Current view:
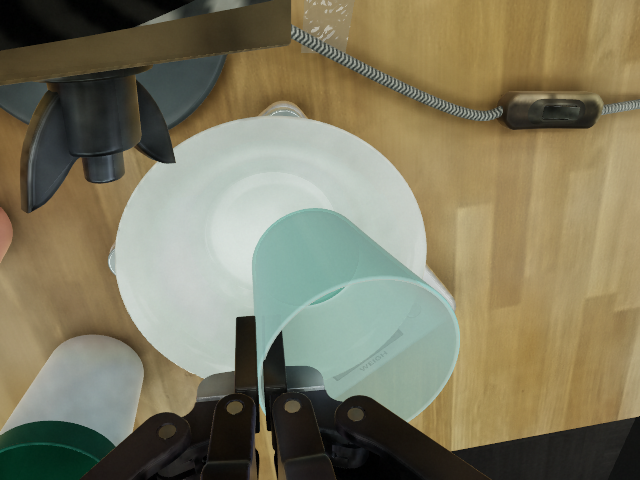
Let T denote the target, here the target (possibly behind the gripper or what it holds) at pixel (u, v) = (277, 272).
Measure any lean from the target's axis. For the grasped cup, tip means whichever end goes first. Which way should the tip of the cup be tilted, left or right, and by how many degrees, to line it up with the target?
Right, 8 degrees
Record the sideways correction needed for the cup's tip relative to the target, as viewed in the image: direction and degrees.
Right, 8°
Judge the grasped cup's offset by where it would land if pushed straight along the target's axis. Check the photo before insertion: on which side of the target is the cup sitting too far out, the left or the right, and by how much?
The right, 16.5 mm
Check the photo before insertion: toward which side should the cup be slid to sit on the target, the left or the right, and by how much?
The left, 16.5 mm
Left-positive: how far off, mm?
-16.5 mm
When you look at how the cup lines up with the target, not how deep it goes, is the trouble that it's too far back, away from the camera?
No
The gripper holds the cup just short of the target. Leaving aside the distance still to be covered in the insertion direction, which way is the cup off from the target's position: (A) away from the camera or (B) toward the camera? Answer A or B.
B
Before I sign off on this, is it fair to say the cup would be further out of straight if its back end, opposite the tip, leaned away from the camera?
Yes
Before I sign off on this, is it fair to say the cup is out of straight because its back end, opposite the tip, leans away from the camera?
Yes
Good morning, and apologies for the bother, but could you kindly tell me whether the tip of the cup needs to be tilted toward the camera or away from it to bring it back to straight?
Away
